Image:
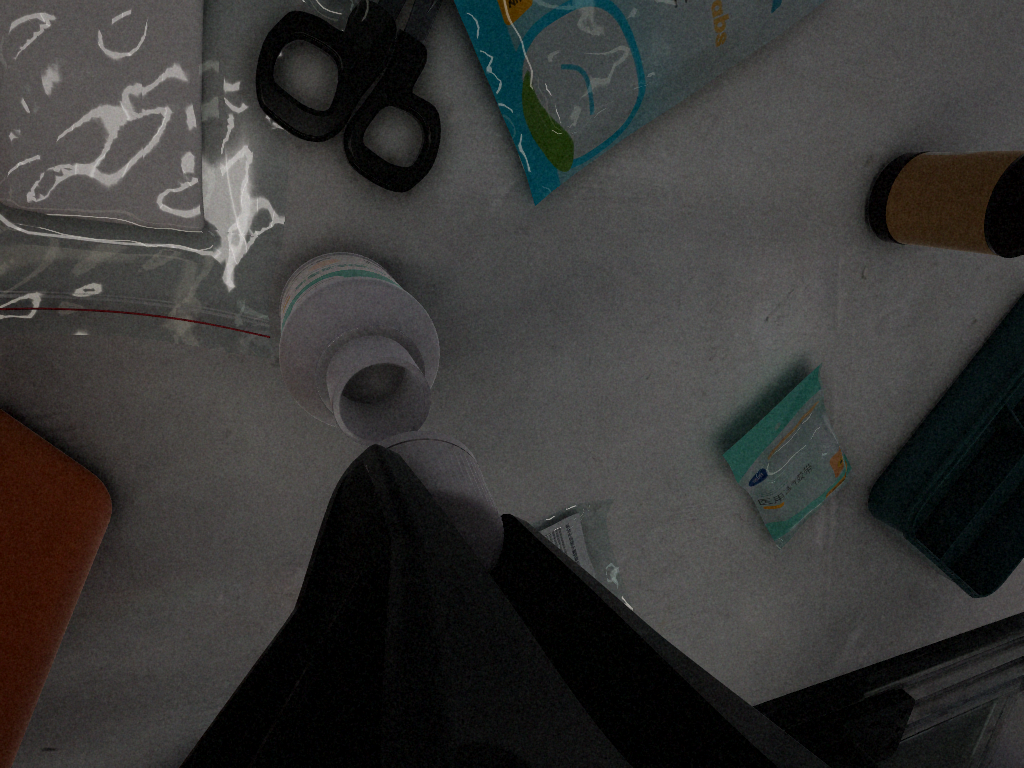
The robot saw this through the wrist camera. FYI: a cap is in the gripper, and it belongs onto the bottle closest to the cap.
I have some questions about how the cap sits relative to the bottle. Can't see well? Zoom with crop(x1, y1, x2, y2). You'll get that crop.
crop(220, 310, 550, 640)
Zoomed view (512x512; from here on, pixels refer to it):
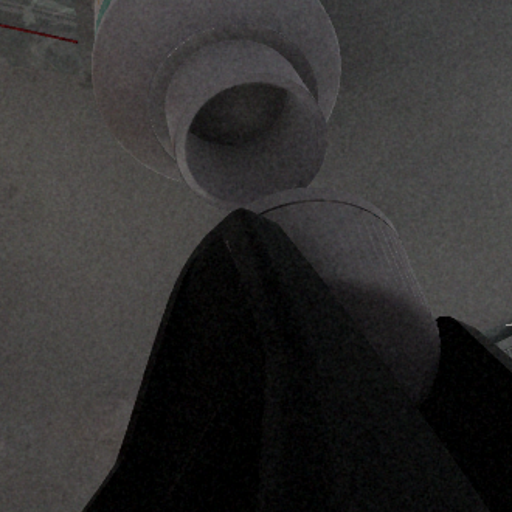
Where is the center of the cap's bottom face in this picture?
[301, 277]
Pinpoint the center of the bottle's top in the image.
[253, 144]
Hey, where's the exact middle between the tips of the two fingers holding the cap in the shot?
[389, 262]
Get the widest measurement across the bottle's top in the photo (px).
156 px
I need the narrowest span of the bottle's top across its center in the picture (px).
139 px
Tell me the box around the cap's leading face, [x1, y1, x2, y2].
[192, 186, 402, 360]
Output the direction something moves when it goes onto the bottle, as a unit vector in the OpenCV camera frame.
[-0.35, -0.33, 0.87]
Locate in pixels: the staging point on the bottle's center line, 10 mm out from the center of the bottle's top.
[264, 170]
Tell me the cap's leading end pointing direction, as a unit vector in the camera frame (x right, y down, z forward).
[-0.31, -0.43, 0.85]
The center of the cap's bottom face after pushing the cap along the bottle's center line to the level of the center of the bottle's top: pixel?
[272, 207]
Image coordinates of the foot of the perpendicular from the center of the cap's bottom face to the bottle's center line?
[280, 206]
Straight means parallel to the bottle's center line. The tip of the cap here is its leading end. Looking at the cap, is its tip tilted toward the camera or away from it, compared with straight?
toward
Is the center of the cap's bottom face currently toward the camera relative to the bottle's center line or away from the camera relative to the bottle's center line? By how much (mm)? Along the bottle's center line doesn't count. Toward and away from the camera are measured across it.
away, 11.1 mm
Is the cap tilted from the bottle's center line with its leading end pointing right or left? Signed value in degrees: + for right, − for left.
4
